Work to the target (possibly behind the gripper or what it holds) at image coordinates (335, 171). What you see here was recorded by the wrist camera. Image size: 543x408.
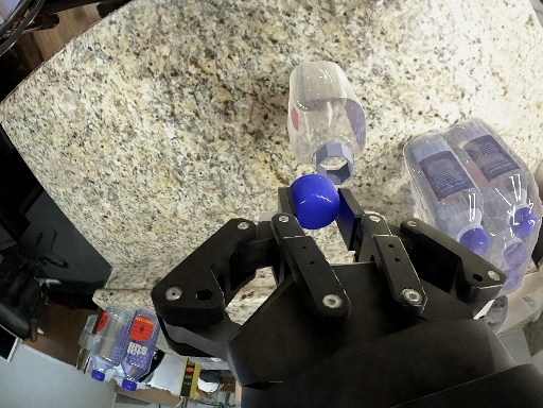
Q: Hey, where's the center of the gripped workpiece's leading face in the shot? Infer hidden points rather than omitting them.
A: [311, 192]

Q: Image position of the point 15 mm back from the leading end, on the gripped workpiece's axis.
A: [314, 208]

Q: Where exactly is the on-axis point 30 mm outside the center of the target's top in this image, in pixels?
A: [340, 201]

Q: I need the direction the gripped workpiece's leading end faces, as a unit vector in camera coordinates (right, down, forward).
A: [-0.04, -0.67, 0.74]

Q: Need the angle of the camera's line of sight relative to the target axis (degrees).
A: 37

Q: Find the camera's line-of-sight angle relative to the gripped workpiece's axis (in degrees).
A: 41

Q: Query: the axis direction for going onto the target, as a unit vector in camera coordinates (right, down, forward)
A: [0.08, -0.68, 0.73]

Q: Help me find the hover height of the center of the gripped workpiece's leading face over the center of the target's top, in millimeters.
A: 18

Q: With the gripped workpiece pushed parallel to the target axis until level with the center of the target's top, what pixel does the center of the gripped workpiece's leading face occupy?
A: [310, 175]

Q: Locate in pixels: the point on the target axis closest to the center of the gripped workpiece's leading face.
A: [338, 188]

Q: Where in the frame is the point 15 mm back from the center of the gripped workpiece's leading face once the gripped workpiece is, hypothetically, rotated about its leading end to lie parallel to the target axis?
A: [311, 209]

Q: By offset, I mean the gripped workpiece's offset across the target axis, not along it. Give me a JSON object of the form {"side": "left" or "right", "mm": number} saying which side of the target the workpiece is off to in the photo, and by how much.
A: {"side": "left", "mm": 17}

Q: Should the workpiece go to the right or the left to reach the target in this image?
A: The right
